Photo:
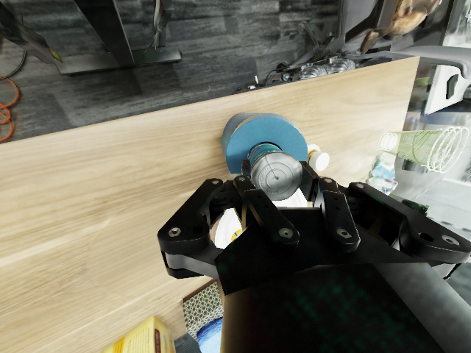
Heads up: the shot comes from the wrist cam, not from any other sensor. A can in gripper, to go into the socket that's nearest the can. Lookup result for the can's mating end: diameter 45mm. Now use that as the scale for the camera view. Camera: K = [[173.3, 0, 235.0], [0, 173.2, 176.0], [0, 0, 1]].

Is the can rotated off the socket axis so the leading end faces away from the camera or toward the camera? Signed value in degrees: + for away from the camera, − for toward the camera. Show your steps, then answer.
Leading end at (265, 162)
50 mm back along its center line: (273, 174)
If it were straight, that would be at (265, 184)
The difference has a component of 9.4 px toward the camera
At about 0.9 px/mm, that's 9.4 / 0.9 = 10.4 mm
Its tail end leans asin(10.4 / 50) = 12° that way, so its leading end points away from the camera
Answer: 12
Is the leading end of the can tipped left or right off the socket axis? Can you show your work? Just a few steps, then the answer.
Leading end at (265, 162)
50 mm back along its center line: (273, 174)
If it were straight, that would be at (265, 184)
The difference has a component of 7.5 px right
At about 1.07 px/mm, that's 7.5 / 1.07 = 7.0 mm
Its tail end leans asin(7.0 / 50) = 8° that way, so its leading end points left
Answer: left
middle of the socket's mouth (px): (265, 158)
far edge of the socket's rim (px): (265, 174)
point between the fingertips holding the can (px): (271, 168)
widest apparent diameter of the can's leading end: 38 px
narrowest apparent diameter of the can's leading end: 35 px
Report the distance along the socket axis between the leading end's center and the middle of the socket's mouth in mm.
Unclear from this far: roughly 0 to 16 mm. A closer look would settle it.
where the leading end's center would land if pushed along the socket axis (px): (265, 158)
